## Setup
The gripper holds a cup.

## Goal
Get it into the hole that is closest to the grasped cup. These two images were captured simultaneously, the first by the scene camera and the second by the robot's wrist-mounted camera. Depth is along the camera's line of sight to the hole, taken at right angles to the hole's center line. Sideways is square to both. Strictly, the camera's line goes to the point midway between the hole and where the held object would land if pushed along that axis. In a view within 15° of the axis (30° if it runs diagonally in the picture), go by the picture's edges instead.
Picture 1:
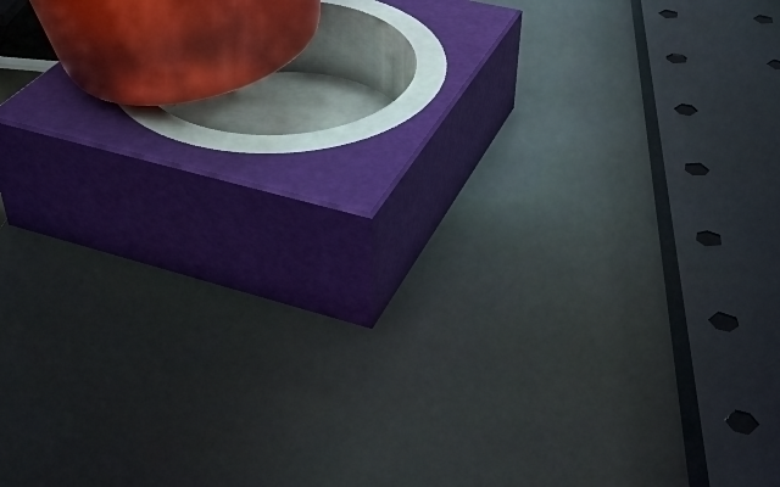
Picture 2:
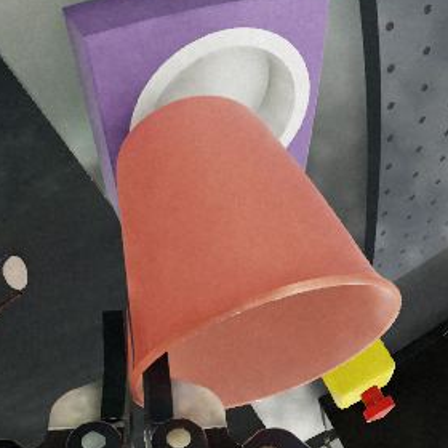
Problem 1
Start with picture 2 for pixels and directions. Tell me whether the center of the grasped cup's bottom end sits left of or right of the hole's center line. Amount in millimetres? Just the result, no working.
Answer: left, 18.1 mm

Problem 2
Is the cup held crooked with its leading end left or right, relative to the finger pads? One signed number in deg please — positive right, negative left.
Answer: -10

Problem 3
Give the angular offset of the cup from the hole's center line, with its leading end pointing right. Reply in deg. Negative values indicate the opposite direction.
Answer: 8

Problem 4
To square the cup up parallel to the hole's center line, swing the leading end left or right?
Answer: left
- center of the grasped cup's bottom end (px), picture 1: (195, 43)
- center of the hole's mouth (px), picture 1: (278, 61)
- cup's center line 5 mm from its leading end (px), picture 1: (190, 22)
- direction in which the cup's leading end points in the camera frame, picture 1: [0.14, 0.79, 0.60]
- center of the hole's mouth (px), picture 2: (225, 120)
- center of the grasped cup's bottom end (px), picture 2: (191, 154)
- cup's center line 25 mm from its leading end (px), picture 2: (212, 204)
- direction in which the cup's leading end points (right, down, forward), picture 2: [-0.19, -0.83, 0.52]
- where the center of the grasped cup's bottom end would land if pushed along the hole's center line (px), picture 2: (186, 147)
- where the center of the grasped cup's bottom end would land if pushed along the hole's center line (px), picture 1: (197, 61)

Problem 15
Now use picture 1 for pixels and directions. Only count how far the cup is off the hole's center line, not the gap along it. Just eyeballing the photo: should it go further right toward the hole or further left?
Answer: It should go further right.
